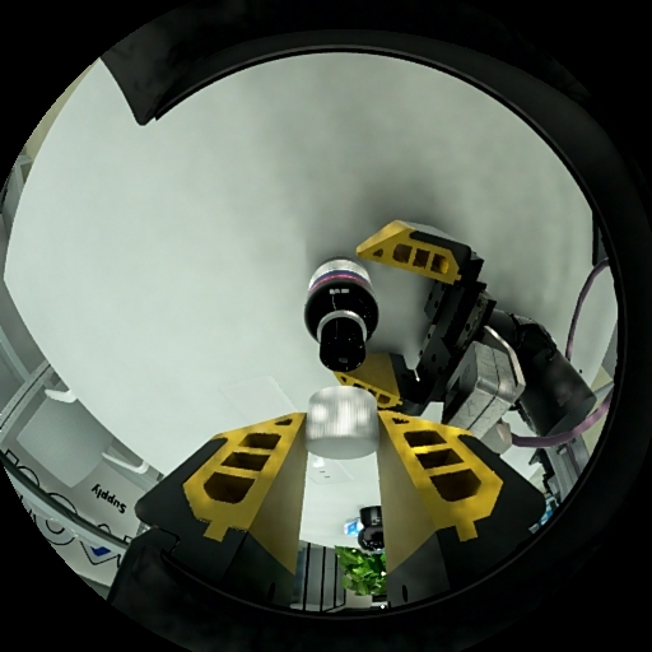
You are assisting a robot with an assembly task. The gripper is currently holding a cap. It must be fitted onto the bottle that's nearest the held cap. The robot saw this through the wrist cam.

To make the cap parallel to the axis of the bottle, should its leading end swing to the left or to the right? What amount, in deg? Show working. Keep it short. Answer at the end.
Leading end at [342, 404]
10 mm back along its center line: [342, 426]
If it were straight, that would be at [342, 425]
The difference has a component of 0.4 px to the left
At about 2.66 px/mm, that's 0.4 / 2.66 = 0.2 mm
Its rear end leans asin(0.2 / 10) = 1° that way, so its leading end points to the right
Answer: left, 1°

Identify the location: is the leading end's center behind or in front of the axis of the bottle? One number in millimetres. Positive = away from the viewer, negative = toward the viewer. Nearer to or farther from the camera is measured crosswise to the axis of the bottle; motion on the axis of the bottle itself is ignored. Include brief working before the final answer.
Leading end at [342, 404], bottle at [342, 355]
Gap along the axis ≈ 30.9 mm
Pushed straight on, it lands at [341, 356]
Its miss has a component of 0.8 px away from the viewer
Scale that way ≈ 1.55 px/mm
Offset = 0.8 / 1.55 = 0.5 mm
Answer: 0.5

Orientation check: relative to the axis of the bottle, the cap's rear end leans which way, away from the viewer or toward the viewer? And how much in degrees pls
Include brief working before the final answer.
If it were straight, the cap would be seen about 51° from end-on
It's seen about 60° from end-on
Its rear end leans 60 - 51 = 9° away from the viewer, so its leading end points toward the viewer
Answer: away, 9°

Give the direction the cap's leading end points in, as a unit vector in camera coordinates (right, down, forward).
[0.05, -0.66, 0.75]

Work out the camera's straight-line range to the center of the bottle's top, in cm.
12.1 cm

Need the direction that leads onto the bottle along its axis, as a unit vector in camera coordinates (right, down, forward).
[0.04, -0.54, 0.84]

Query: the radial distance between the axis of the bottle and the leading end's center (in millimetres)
0.6 mm
